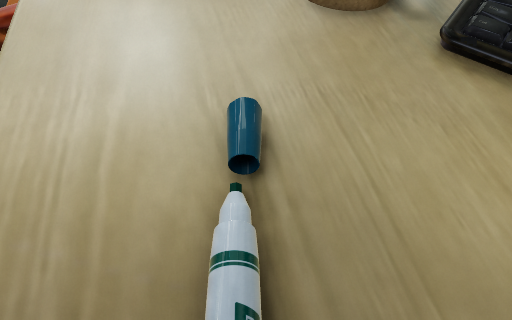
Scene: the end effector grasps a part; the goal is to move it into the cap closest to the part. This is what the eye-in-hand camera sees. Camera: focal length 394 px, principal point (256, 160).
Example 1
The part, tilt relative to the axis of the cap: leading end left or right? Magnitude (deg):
0°

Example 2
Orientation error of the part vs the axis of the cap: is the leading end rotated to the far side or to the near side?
far side

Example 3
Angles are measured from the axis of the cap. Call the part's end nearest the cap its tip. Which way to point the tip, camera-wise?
Toward the camera.

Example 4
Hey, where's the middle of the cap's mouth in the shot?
(243, 164)

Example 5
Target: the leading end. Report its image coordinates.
(234, 182)

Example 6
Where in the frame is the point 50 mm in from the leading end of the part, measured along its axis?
(232, 299)

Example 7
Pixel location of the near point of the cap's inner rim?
(244, 154)

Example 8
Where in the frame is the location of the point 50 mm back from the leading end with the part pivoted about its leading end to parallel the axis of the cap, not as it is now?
(231, 301)

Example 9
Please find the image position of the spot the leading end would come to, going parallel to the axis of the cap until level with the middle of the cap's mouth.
(235, 164)
